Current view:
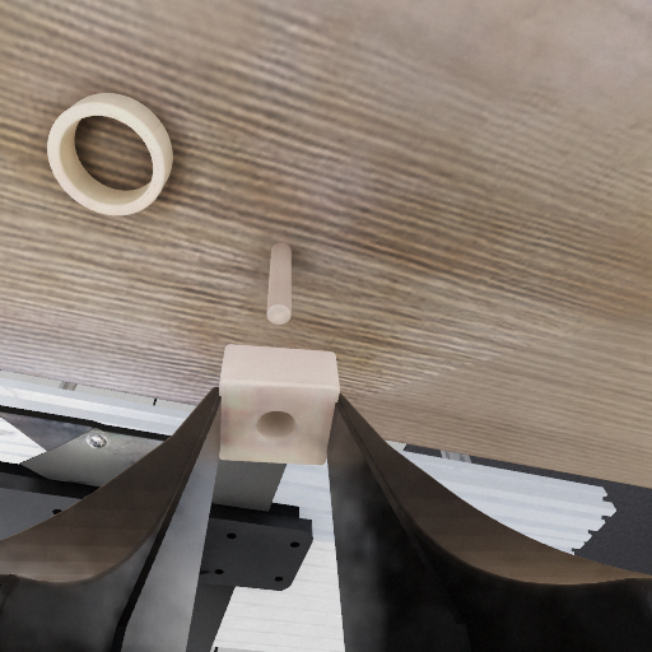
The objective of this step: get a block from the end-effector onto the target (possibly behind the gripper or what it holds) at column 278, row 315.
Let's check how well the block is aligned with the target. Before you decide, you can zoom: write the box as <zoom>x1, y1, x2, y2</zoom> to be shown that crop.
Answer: <zoom>120, 210, 350, 440</zoom>
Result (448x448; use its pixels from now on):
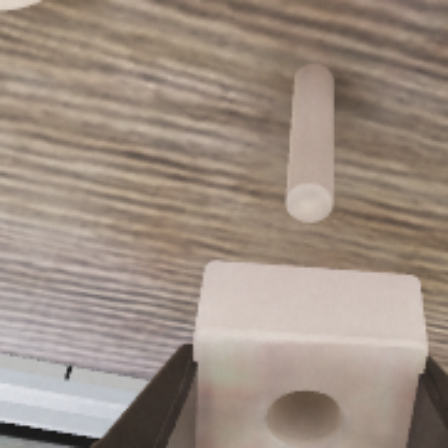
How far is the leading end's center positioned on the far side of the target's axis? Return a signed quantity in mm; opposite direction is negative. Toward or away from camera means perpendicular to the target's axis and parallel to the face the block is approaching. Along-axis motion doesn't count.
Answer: -4
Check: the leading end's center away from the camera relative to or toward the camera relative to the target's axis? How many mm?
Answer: 4 mm toward
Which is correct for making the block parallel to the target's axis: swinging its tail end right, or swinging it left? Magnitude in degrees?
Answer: 0.3 degrees left
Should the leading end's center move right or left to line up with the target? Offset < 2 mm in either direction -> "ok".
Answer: ok
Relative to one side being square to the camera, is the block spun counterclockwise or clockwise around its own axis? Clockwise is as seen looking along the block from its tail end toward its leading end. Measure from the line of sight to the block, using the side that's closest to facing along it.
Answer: Clockwise
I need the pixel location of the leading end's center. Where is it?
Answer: [306, 345]
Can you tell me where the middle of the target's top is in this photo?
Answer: [309, 203]
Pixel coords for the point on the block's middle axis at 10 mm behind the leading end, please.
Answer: [305, 392]
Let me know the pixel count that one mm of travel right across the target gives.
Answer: 5.5
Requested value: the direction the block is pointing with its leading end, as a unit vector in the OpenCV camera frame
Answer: [-0.06, -0.56, 0.83]
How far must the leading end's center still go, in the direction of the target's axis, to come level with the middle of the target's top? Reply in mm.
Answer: 43 mm
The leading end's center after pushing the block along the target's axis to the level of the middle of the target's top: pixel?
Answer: [312, 186]
